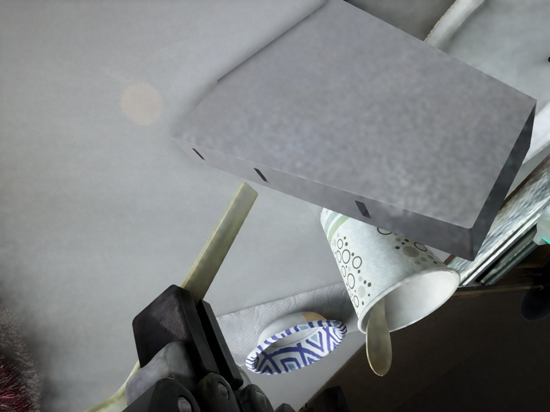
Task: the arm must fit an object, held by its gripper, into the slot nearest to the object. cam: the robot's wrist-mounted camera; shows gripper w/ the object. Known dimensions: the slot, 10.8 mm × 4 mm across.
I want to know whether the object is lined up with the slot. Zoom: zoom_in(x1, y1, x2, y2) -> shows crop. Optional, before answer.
zoom_in(190, 130, 330, 270)
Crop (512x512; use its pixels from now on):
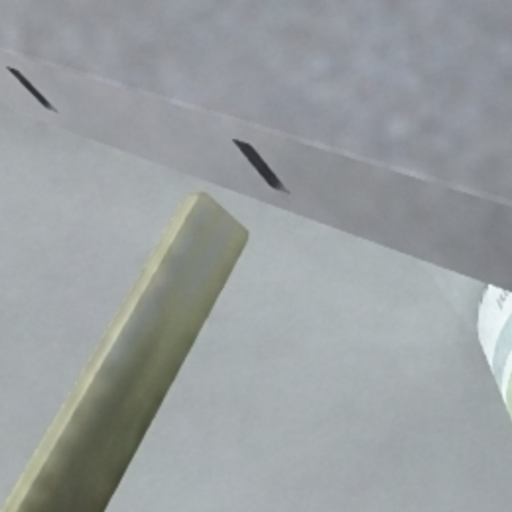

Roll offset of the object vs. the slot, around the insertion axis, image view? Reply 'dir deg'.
ccw 11

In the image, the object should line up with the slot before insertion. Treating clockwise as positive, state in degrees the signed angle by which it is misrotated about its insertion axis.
-11°

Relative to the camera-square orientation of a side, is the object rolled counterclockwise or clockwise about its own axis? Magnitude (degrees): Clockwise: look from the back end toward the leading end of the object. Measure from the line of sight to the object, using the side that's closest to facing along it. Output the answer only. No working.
33° clockwise

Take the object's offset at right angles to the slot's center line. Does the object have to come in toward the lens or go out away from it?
out

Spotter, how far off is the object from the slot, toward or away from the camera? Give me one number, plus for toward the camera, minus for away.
+6.6 mm

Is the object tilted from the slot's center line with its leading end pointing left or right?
Left

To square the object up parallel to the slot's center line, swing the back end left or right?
Left

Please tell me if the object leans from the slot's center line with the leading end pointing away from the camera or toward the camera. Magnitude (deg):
8° away

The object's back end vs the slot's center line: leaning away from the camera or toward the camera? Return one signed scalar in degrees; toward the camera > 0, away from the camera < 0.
8

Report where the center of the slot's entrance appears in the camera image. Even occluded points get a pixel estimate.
(261, 166)

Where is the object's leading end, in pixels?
(220, 212)

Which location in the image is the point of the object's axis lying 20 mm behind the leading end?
(142, 351)

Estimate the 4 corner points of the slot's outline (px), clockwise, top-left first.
(229, 137), (250, 144), (291, 194), (270, 187)

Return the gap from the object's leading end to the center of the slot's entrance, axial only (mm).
9.8

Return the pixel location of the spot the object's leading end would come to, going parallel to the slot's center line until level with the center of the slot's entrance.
(265, 150)

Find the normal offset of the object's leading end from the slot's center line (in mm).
6.7
